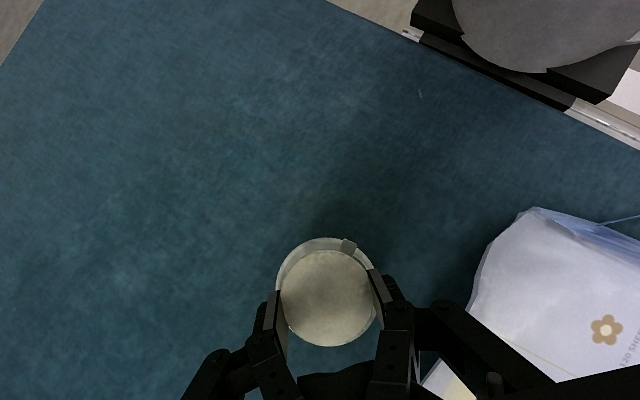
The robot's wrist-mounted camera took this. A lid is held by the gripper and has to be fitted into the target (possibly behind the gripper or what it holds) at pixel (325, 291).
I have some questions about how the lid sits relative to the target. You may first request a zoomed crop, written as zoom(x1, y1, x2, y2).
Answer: zoom(230, 180, 450, 400)
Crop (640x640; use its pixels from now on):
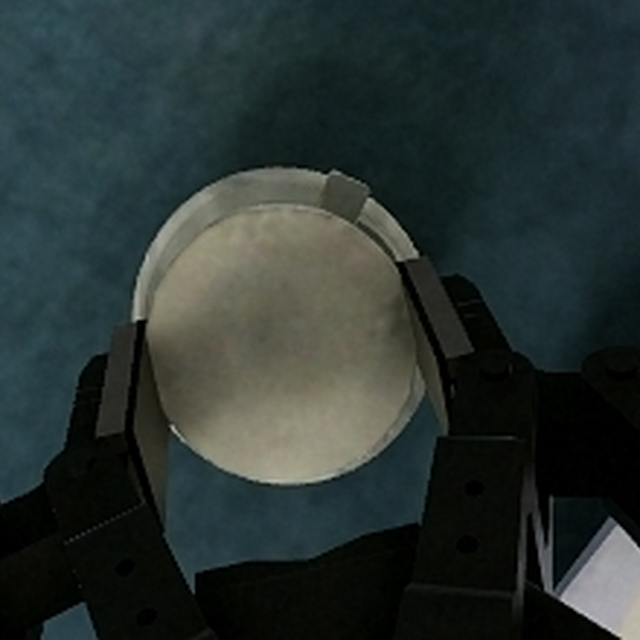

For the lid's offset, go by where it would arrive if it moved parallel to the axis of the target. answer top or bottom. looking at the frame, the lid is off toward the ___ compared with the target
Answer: top

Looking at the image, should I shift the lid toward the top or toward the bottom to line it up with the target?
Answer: Shift it toward the bottom of the image.
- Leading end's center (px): (280, 321)
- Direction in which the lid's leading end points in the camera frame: [0.01, 0.05, 1.00]
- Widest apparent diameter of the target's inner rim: 294 px
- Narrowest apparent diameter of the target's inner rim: 277 px

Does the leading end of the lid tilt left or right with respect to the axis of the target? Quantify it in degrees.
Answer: 9.6° left
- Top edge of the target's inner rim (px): (278, 179)
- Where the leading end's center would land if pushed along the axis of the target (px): (292, 309)
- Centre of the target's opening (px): (278, 323)

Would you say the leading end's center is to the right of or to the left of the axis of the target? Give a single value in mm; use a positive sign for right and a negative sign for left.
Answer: +3.2

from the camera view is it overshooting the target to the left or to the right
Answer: to the right
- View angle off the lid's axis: 12.9°

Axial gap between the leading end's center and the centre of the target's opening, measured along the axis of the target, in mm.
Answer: Unclear when looking along the axis: about 1 to 25 mm. A look from the side would help.
